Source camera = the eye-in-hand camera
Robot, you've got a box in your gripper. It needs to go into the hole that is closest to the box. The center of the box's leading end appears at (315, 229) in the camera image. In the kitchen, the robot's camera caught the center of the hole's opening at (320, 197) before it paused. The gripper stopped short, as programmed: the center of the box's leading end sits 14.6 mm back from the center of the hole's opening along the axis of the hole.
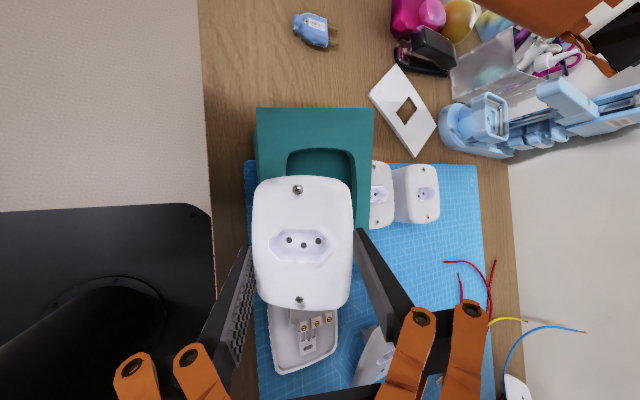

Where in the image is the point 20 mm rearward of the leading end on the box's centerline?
(309, 235)
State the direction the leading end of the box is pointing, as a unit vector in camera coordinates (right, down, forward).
[0.18, -0.07, 0.98]
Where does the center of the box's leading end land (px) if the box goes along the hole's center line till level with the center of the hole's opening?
(314, 223)
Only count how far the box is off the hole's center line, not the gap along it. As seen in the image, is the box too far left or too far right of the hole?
Too far left
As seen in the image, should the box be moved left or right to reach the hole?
Right
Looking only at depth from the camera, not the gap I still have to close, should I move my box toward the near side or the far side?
Toward the near side.
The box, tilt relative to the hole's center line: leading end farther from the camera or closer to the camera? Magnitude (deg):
10.3 deg farther
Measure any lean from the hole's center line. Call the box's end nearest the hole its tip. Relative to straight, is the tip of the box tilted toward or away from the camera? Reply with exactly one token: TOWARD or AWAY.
AWAY
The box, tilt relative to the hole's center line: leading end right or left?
right
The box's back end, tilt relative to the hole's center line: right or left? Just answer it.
left
